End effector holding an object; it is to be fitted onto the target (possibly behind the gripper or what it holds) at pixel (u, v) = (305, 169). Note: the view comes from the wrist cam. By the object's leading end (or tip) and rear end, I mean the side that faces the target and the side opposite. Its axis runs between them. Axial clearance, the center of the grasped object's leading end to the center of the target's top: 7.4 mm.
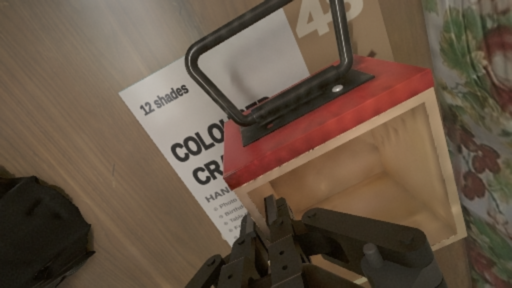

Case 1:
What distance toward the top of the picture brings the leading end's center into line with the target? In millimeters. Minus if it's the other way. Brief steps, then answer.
Leading end at (313, 147), target at (305, 169)
Gap along the axis ≈ 7.4 mm
Pushed straight on, it lands at (311, 144)
Its miss has a component of 24.4 px toward the top of the picture
Scale that way ≈ 0.96 px/mm
Offset = 24.4 / 0.96 = 25.4 mm
So: -25.4

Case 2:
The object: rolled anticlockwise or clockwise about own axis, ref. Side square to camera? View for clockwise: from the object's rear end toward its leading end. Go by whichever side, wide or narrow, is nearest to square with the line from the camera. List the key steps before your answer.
Across its leading end, its midline runs from (257, 176) to (372, 117)
Square to the camera, that would run from (263, 183) to (369, 108)
So it's rolled about 9° clockwise
So: Clockwise

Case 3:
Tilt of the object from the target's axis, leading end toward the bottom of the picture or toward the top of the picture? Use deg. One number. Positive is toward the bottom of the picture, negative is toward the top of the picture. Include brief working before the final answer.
Leading end at (313, 147)
50 mm back along its center line: (334, 175)
If it were straight, that would be at (334, 174)
The difference has a component of 1.5 px toward the bottom of the picture
At about 1.22 px/mm, that's 1.5 / 1.22 = 1.2 mm
Its rear end leans asin(1.2 / 50) = 1° that way, so its leading end points toward the top of the picture
So: -1

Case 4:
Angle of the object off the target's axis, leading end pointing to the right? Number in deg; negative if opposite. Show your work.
Leading end at (313, 147)
50 mm back along its center line: (334, 175)
If it were straight, that would be at (334, 174)
The difference has a component of 0.4 px to the right
At about 1.33 px/mm, that's 0.4 / 1.33 = 0.3 mm
Its rear end leans asin(0.3 / 50) = 0° that way
So: 0
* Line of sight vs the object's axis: 30°
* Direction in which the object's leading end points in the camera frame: [-0.10, -0.40, 0.91]
